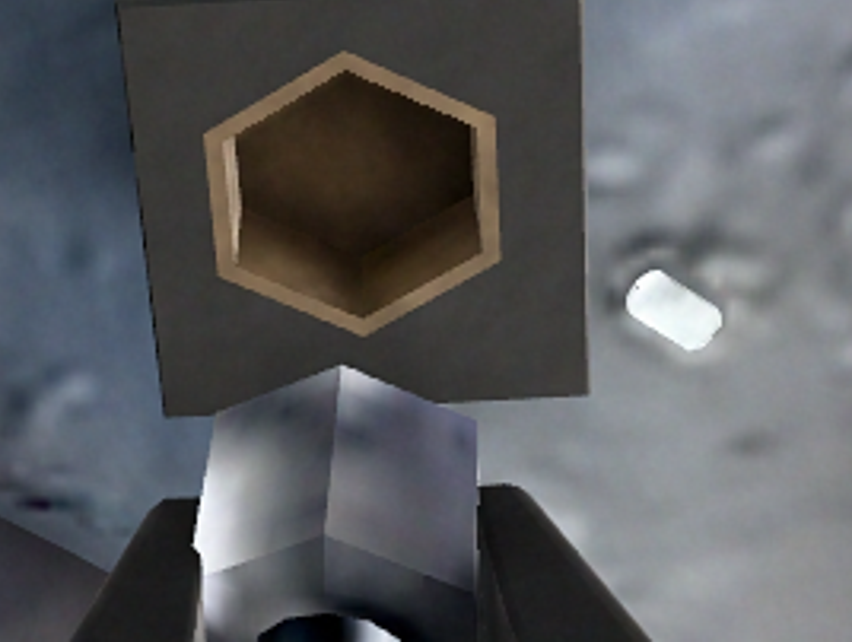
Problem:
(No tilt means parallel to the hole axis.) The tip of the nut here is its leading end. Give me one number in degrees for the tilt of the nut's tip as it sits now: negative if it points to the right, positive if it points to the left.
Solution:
-5.0°
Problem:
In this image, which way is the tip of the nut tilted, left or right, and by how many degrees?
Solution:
Right, 5.0 degrees
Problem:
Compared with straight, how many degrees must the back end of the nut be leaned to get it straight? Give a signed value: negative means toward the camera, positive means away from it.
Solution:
-12.8°
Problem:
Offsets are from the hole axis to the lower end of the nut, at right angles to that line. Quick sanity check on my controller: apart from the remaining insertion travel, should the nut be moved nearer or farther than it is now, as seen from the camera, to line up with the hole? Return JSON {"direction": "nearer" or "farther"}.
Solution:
{"direction": "nearer"}
